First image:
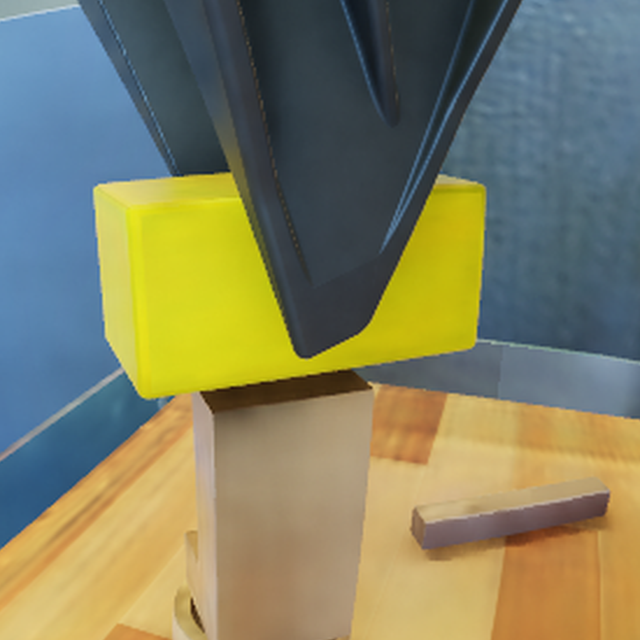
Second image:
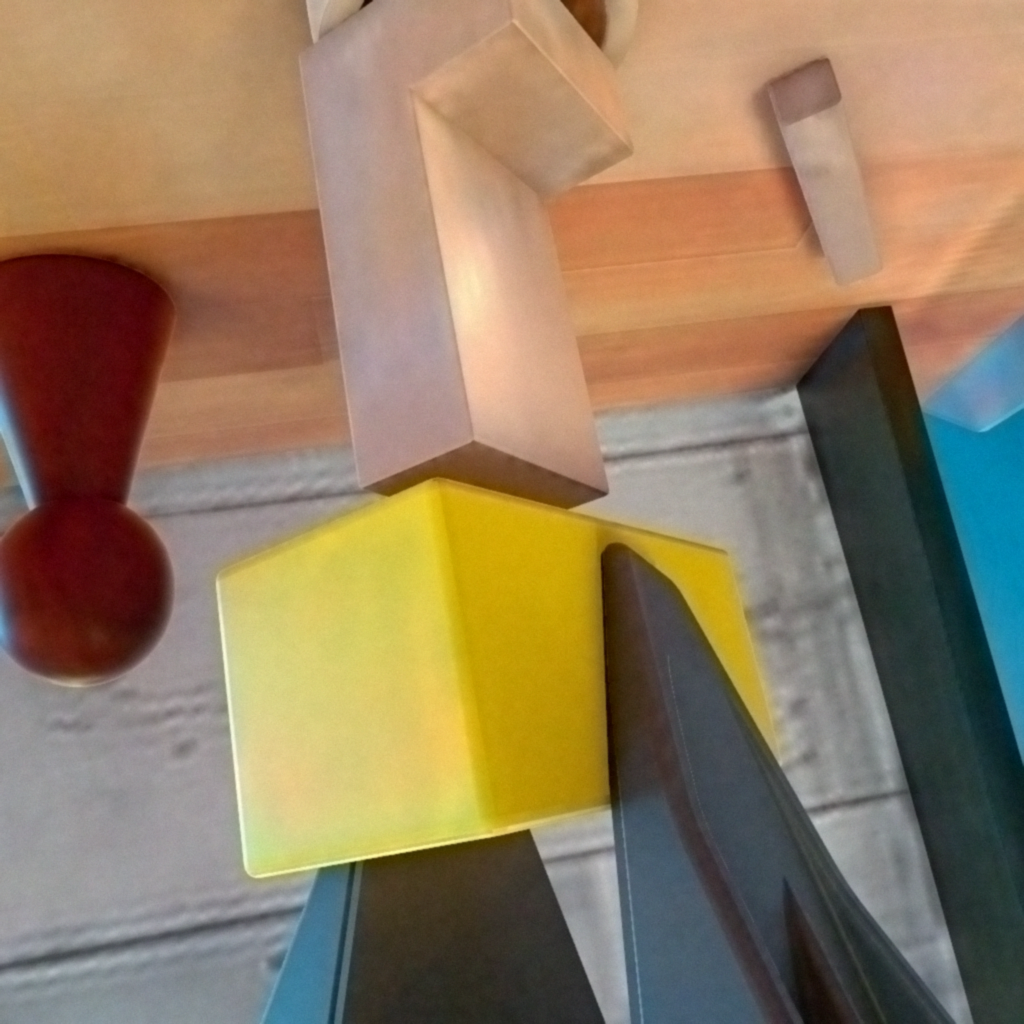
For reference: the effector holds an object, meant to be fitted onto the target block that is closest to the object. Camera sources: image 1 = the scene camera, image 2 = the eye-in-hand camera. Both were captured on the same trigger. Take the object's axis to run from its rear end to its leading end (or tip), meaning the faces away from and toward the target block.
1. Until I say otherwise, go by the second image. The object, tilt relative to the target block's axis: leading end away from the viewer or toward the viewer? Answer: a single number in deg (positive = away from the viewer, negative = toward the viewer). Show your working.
If it were straight, the object would be seen about 75° from end-on
It's seen about 76° from end-on
Its rear end leans 76 - 75 = 1° away from the viewer, so its leading end points toward the viewer
Answer: -1

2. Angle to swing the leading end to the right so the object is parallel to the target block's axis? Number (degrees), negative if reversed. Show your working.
Leading end at (508, 557)
20 mm back along its center line: (542, 736)
If it were straight, that would be at (541, 736)
The difference has a component of 1.1 px to the right
At about 9.39 px/mm, that's 1.1 / 9.39 = 0.1 mm
Its rear end leans asin(0.1 / 20) = 0° that way
Answer: 0

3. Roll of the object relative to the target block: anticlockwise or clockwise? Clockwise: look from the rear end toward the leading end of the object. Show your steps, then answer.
Across its leading end, its midline runs from (412, 592) to (618, 517)
Matched to the target block, that would run from (409, 591) to (621, 518)
So it's rolled about 2° anticlockwise
Answer: Anticlockwise

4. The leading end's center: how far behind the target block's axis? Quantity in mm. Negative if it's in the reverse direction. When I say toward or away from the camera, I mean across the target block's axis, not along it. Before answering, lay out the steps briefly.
The second image: leading end at (508, 557), target block at (497, 492)
The first image: leading end at (290, 344), target block at (281, 382)
Let g be the gap along the axis, d the offset away from the second image's camera, and s the offset to the right in the second image
s ≈ -0.1 mm
In the second image it looks 7.4 mm out along the axis: 0.95 g + 0.32 d = 7.4
In the first image it looks 1.5 mm across the axis (right is positive): 0.98 d + 0.18 s = 1.5
Solving: g = 7.3 mm, d = 1.5 mm
Answer: 1.5
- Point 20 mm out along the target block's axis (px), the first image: (280, 272)
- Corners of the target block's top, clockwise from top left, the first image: (189, 378), (339, 356), (376, 387), (213, 413)
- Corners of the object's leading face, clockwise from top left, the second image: (207, 571), (437, 470), (730, 547), (548, 606)
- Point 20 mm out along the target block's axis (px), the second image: (529, 667)
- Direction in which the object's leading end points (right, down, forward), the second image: [-0.18, -0.94, 0.29]
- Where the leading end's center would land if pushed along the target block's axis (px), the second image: (497, 497)
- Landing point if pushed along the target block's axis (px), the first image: (290, 383)

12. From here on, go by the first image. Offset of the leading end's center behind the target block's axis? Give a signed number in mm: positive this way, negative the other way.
-0.4

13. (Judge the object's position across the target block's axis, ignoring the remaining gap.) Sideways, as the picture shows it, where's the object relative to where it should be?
Too far right

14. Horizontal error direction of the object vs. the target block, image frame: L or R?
R
